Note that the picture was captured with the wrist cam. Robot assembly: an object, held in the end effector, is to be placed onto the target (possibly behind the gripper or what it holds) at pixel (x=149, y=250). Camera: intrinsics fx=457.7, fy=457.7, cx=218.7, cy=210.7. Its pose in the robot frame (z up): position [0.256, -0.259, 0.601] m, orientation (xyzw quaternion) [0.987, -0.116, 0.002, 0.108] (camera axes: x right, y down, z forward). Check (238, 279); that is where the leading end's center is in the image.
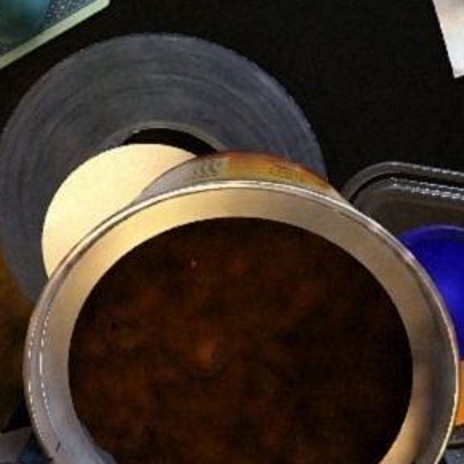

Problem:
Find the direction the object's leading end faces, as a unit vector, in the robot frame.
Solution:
[0.08, 0.00, -1.00]
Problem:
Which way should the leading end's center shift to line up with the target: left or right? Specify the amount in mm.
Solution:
Left, 30 mm
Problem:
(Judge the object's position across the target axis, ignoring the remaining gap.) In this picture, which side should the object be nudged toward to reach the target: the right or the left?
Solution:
It should be nudged toward the left.
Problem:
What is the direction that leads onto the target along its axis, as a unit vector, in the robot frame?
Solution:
[0.00, 0.00, -1.00]
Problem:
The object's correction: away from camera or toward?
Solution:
Toward the camera.
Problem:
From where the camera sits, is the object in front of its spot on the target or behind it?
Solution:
behind
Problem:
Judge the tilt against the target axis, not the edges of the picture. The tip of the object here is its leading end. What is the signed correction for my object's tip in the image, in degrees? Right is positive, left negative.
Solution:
-4°
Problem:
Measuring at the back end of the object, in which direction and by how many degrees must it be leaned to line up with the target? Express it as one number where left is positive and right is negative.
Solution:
-4°
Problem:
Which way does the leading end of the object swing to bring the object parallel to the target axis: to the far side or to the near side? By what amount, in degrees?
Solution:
Far side, 1 degree
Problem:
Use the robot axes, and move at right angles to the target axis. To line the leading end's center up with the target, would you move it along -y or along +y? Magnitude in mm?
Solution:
+y, 15 mm
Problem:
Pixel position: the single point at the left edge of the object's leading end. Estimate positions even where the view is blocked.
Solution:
(110, 266)
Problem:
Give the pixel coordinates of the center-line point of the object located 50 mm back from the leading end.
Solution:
(237, 364)
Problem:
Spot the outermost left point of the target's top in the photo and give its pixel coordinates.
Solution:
(41, 242)
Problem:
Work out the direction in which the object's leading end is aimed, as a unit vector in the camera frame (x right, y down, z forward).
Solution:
[0.05, -0.23, 0.97]
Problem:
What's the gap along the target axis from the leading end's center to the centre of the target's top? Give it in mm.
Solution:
7 mm
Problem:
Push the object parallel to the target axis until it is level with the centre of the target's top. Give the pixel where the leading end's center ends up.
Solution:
(237, 272)
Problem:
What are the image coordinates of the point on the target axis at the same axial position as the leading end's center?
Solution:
(147, 257)
